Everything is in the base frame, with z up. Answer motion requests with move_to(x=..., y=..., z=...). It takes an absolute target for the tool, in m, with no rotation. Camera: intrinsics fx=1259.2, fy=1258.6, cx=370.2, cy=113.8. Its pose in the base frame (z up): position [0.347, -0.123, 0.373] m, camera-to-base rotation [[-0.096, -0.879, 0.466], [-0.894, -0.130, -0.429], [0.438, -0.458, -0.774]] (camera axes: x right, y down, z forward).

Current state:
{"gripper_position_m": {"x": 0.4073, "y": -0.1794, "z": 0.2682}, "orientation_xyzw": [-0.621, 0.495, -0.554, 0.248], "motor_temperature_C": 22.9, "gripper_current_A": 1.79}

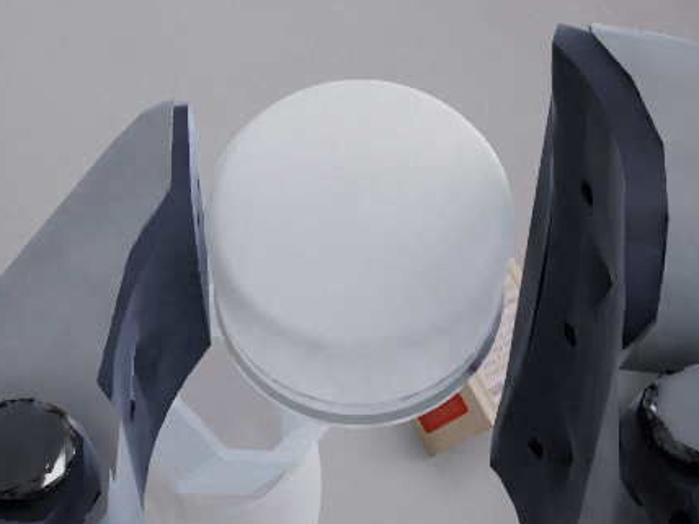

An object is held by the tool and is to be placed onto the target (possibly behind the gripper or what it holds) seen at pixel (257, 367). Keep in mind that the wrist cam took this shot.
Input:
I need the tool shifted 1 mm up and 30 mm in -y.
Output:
move_to(x=0.4073, y=-0.2094, z=0.2692)
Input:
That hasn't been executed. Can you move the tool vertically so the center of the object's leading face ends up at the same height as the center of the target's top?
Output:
move_to(x=0.4073, y=-0.1794, z=0.2380)
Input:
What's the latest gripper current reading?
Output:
1.79 A
